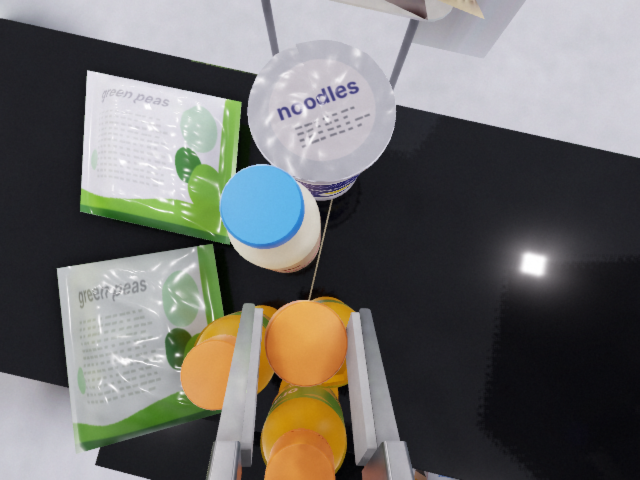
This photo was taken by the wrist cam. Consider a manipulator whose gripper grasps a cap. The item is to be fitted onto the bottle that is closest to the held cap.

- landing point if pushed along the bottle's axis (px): (304, 332)
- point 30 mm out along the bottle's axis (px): (332, 372)
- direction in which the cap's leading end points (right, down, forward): [-0.14, 0.15, 0.98]
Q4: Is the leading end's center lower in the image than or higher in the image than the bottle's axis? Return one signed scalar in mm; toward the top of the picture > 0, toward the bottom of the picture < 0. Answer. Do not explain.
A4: 11.5
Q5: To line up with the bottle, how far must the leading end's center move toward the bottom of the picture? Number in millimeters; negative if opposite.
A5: 11.5
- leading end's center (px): (302, 338)
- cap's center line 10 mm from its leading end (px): (305, 341)
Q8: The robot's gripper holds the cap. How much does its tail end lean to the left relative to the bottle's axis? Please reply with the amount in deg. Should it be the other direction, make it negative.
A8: -8.2
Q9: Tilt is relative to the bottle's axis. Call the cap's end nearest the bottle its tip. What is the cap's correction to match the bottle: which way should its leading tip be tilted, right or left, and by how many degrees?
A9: Right, 8.2 degrees
